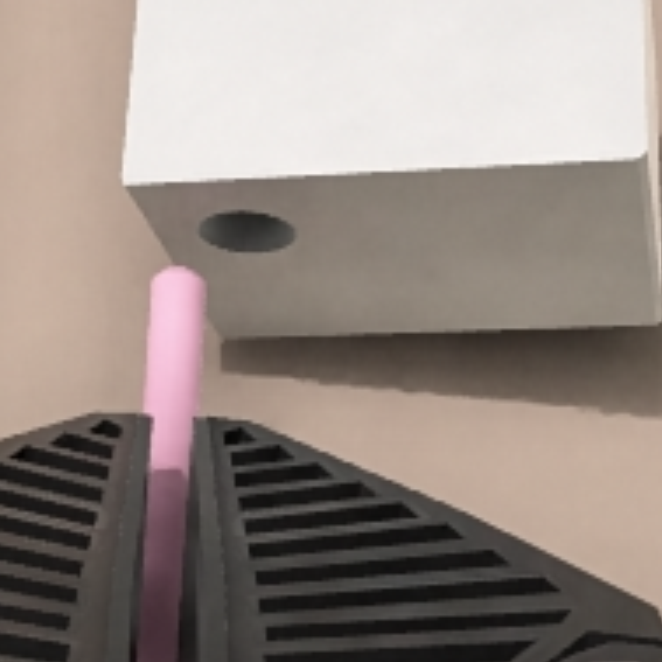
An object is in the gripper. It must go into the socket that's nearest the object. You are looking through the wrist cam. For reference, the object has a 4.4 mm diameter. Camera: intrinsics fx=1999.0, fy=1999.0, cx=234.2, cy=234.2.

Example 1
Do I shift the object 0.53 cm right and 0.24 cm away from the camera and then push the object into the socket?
Yes. It's already straight, so go ahead.
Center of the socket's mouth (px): (246, 232)
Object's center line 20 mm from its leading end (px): (165, 509)
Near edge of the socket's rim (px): (249, 211)
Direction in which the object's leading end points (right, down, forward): [0.04, -0.91, 0.42]
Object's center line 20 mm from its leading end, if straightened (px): (161, 509)
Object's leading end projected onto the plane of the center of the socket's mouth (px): (183, 216)
